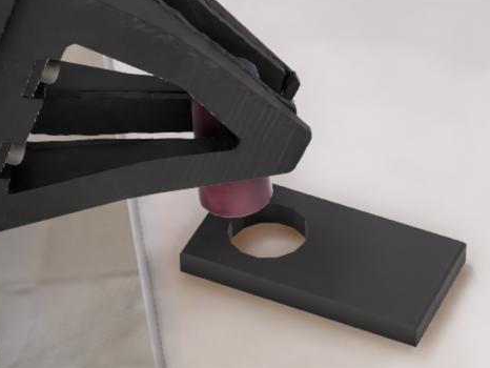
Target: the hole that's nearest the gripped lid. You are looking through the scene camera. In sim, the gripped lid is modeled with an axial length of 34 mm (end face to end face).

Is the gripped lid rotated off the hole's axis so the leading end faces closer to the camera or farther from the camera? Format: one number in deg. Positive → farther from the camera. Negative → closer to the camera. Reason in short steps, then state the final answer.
Leading end at (235, 198)
10 mm back along its center line: (232, 161)
If it were straight, that would be at (235, 165)
The difference has a component of 4.0 px farther from the camera
At about 3.06 px/mm, that's 4.0 / 3.06 = 1.3 mm
Its upper end leans asin(1.3 / 10) = 7° that way, so its leading end points closer to the camera
=> -7
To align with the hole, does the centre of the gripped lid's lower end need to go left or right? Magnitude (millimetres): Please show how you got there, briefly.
Leading end at (235, 198), hole at (268, 230)
Gap along the axis ≈ 7.4 mm
Pushed straight in, it lands at (236, 222)
Its miss has a component of 31.6 px left
Scale that way ≈ 4.46 px/mm
Offset = 31.6 / 4.46 = 7.1 mm
=> 7.1 mm right
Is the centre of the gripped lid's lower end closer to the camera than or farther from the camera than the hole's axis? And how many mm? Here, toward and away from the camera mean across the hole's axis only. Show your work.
Leading end at (235, 198), hole at (268, 230)
Gap along the axis ≈ 7.4 mm
Pushed straight in, it lands at (236, 222)
Its miss has a component of 8.7 px farther from the camera
Scale that way ≈ 3.08 px/mm
Offset = 8.7 / 3.08 = 2.8 mm
=> 2.8 mm farther
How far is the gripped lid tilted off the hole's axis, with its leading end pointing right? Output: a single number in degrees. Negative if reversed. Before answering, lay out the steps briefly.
Leading end at (235, 198)
10 mm back along its center line: (232, 161)
If it were straight, that would be at (235, 165)
The difference has a component of 2.8 px left
At about 4.54 px/mm, that's 2.8 / 4.54 = 0.6 mm
Its upper end leans asin(0.6 / 10) = 3° that way, so its leading end points right
=> 3
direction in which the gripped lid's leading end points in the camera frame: [0.05, 0.81, 0.59]
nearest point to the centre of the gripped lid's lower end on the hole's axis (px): (267, 206)
